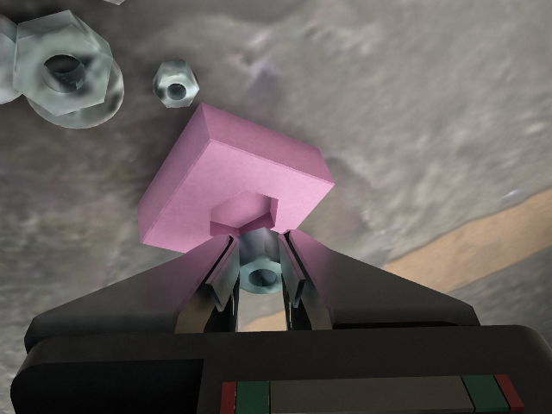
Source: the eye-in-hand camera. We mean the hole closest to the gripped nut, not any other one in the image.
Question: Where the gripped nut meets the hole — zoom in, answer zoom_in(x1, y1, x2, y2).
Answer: zoom_in(190, 150, 340, 300)
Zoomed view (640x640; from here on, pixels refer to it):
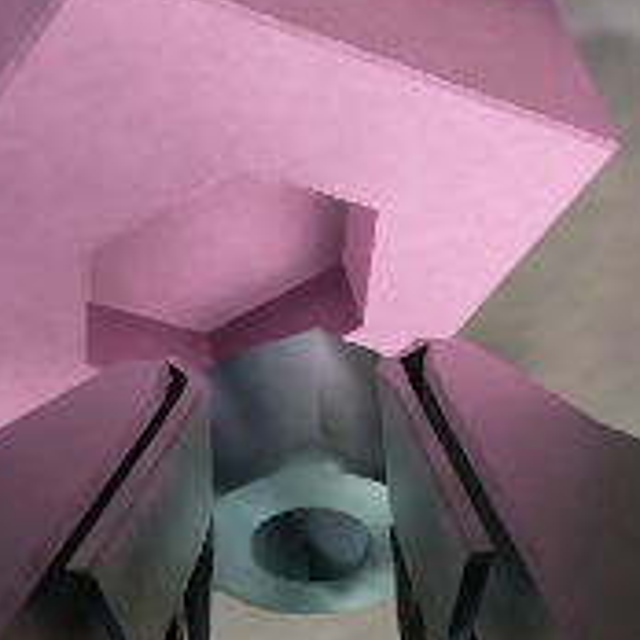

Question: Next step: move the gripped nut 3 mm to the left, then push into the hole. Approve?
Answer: Not yet. Tilt the gripped nut's back end 11.2 degrees to the right and 2.4 degrees further from the camera, pivoting on its leading end. Then make that move, and guide it straight in.

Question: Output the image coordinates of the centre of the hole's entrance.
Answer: (230, 288)

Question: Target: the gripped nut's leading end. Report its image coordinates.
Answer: (307, 412)

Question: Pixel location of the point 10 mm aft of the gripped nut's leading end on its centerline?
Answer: (311, 533)

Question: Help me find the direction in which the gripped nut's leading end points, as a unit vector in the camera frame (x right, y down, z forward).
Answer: [-0.04, -0.72, 0.70]

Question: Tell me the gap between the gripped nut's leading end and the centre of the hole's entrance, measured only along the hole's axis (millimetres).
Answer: 12 mm

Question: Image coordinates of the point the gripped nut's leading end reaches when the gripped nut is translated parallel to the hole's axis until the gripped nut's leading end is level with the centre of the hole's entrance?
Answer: (271, 285)

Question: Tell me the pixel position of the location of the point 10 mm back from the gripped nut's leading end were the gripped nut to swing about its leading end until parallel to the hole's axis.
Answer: (342, 530)
